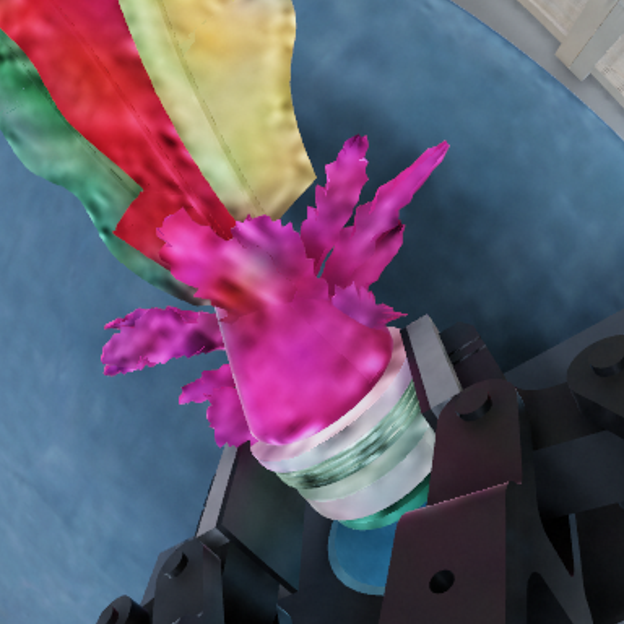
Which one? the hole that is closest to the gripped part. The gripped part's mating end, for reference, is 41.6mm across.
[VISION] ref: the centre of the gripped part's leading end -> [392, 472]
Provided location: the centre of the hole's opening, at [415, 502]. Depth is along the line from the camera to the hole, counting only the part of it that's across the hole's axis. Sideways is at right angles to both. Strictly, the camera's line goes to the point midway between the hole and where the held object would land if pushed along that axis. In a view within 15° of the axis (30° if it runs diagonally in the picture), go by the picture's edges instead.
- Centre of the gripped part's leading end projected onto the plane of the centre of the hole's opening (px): [408, 492]
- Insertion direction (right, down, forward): [0.51, 0.73, 0.46]
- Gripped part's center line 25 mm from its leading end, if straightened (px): [331, 394]

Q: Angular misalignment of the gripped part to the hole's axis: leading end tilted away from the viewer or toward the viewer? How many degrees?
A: 1.2° away

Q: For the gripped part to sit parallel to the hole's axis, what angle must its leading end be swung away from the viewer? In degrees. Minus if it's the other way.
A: -1.2
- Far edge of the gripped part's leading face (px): [369, 443]

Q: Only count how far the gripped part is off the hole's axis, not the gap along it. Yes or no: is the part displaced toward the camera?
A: No

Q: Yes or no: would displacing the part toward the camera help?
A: Yes
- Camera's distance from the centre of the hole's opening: 12.3 cm
